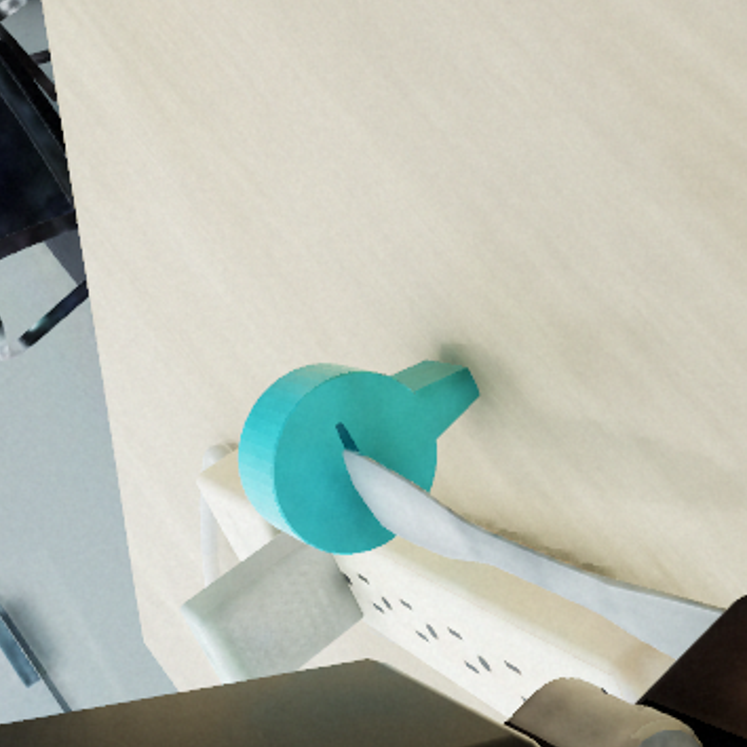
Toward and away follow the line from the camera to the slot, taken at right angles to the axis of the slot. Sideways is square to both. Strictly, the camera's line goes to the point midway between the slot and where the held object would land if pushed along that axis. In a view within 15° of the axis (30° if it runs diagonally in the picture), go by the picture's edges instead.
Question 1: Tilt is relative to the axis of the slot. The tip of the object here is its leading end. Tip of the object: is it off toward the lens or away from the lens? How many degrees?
Away from the lens, 3.6°
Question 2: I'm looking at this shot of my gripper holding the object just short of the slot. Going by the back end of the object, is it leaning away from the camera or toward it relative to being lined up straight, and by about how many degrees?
Toward the camera, 3.6°
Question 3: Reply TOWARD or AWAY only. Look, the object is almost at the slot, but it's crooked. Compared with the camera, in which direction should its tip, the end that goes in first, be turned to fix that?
TOWARD
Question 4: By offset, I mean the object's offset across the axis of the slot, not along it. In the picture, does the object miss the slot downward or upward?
It misses downward in the picture.
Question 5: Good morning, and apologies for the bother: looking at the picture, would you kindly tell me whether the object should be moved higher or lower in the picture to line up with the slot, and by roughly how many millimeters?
Higher, by 5 mm
